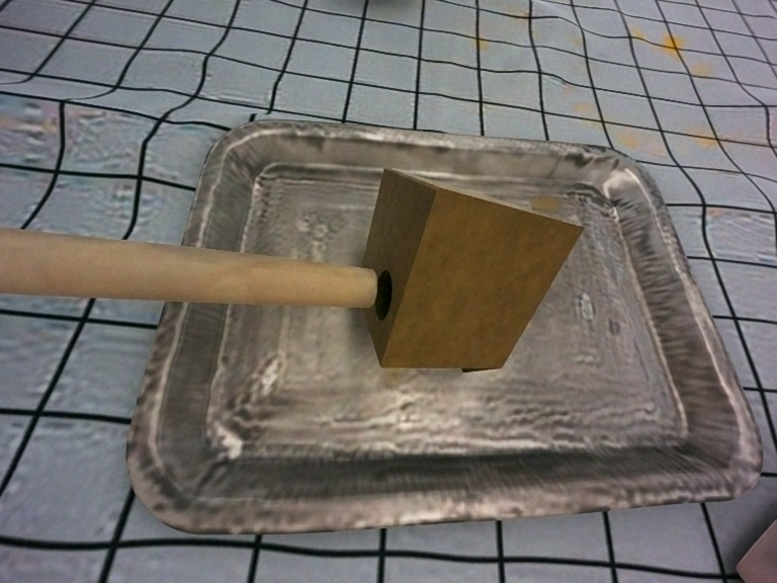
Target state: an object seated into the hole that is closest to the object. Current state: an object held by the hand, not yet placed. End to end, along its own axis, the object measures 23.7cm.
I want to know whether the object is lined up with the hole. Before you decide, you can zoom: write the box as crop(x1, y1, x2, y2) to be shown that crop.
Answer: crop(220, 180, 440, 400)
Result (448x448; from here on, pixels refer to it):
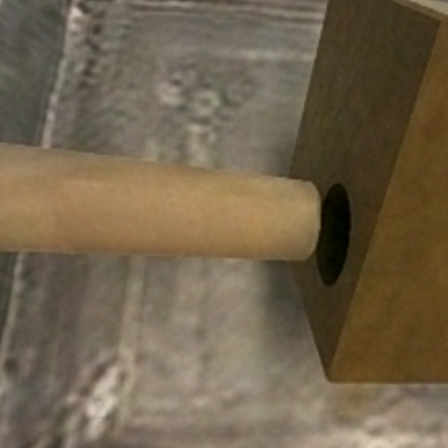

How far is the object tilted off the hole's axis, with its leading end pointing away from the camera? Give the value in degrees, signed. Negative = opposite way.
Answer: -4

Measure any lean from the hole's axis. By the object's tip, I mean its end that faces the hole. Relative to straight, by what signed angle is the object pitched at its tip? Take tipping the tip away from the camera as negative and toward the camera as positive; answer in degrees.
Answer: +4°

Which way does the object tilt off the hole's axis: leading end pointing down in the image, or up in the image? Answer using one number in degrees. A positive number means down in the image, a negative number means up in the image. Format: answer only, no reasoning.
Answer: -1

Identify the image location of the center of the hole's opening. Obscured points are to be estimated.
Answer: (331, 234)

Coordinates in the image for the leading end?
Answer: (313, 222)

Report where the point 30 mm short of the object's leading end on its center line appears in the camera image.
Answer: (95, 203)

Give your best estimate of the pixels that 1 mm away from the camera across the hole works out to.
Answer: 2.2

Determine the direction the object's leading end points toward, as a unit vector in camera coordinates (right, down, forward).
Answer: [0.96, 0.08, 0.27]

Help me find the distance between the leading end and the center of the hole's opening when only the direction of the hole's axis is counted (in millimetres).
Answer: 3 mm

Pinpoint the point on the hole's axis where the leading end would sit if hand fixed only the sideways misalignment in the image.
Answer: (313, 232)

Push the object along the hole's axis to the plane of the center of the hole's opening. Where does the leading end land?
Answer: (331, 224)

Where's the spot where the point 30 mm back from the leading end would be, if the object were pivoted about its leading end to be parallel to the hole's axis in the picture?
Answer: (93, 197)
